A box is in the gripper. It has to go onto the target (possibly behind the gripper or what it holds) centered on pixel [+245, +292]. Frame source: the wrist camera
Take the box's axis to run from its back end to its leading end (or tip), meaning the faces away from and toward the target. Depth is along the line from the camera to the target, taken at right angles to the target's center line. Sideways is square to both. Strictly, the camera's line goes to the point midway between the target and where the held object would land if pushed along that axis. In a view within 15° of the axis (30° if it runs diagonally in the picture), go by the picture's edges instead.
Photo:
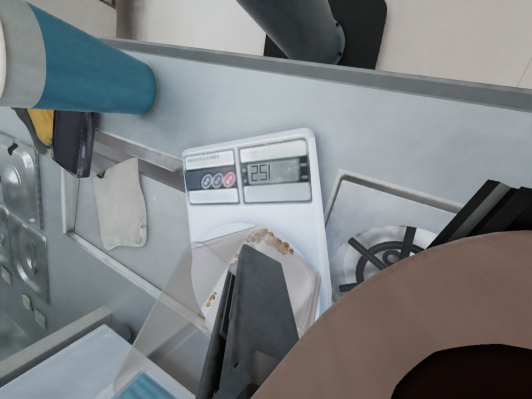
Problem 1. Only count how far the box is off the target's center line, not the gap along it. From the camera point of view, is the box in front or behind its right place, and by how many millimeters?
In front, 13 mm

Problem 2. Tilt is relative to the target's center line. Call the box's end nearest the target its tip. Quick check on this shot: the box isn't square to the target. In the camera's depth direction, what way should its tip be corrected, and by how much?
Toward the camera, 6.3°

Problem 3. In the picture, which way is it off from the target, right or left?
right

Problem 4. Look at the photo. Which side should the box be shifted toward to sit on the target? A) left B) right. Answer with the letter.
A

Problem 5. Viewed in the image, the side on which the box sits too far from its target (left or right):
Right
